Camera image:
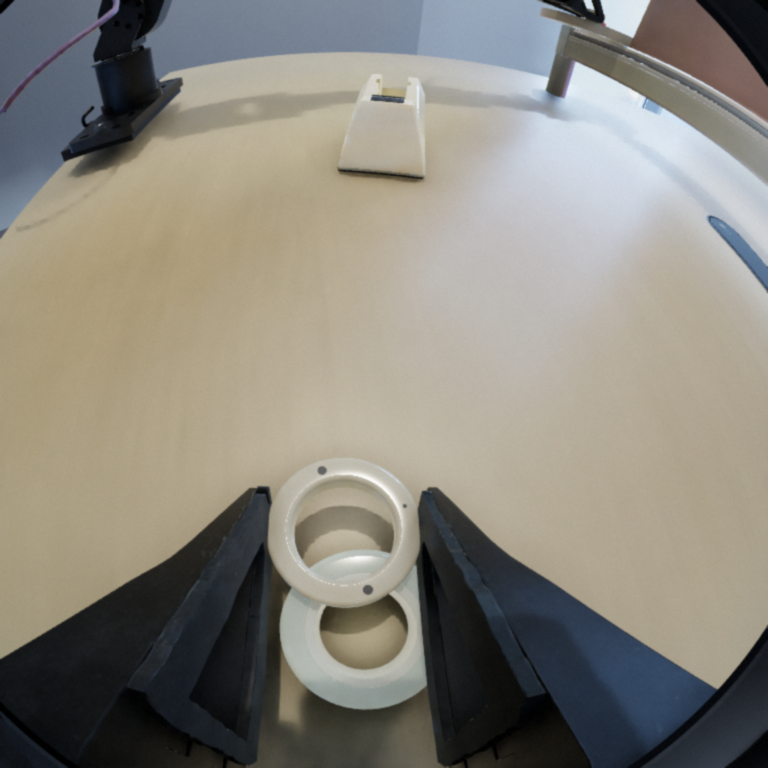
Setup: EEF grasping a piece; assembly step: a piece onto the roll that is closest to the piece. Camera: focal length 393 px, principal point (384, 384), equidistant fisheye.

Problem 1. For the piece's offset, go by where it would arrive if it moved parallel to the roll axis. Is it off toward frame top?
Yes

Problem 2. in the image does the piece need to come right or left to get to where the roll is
right
